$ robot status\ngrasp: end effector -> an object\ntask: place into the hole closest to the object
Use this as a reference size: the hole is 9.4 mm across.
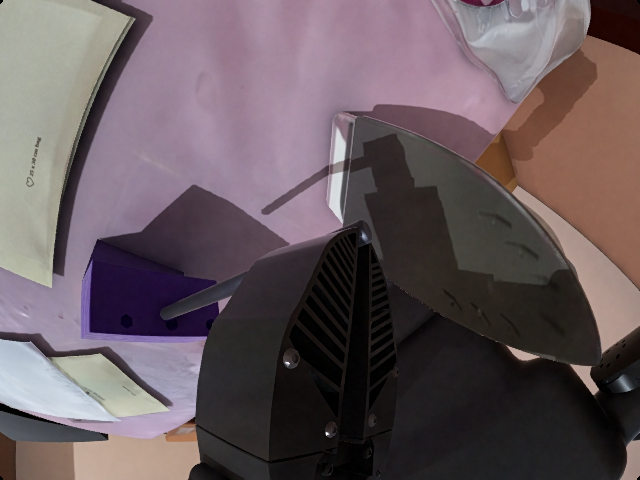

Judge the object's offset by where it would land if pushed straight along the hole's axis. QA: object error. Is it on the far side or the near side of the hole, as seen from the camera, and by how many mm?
Near side, 6 mm
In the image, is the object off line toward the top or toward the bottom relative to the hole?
Toward the top
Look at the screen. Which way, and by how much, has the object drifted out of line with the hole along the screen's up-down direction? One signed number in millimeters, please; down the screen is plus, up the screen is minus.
-8 mm
